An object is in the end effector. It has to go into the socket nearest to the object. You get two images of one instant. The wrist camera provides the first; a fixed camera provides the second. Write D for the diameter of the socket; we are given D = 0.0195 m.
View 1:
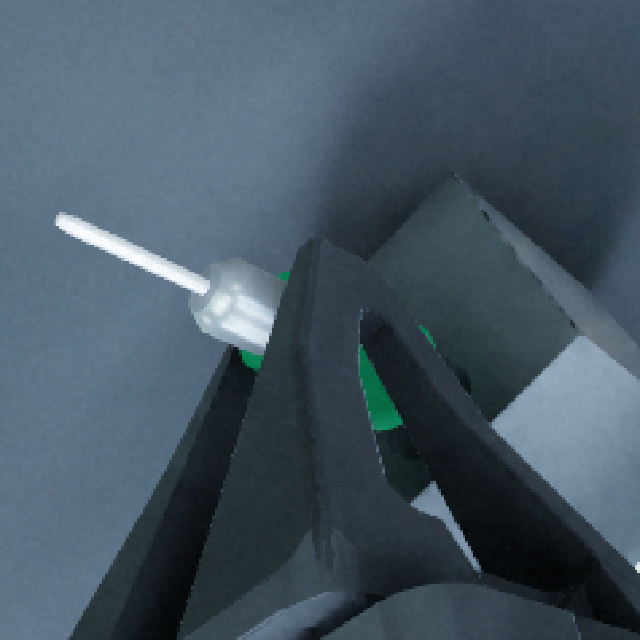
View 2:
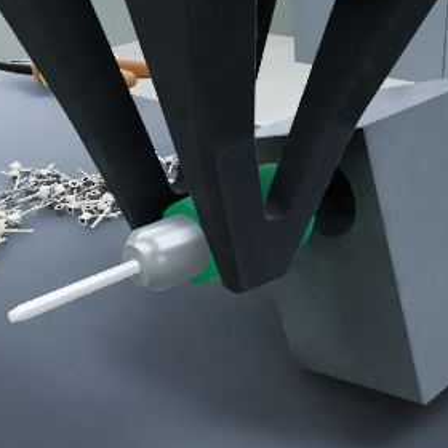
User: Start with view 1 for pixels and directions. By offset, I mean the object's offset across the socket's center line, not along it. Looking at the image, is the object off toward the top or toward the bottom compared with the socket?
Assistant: It's off toward the top of the image.

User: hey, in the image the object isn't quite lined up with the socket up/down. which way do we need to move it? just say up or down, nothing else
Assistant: down

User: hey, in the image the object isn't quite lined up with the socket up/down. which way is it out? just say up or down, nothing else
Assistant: up

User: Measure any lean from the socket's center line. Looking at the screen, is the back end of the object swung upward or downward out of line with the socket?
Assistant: downward

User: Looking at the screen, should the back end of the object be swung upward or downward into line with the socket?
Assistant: upward

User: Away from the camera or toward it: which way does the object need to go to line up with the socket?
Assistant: away

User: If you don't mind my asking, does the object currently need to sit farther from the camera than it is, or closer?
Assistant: farther

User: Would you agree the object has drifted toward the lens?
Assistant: Yes
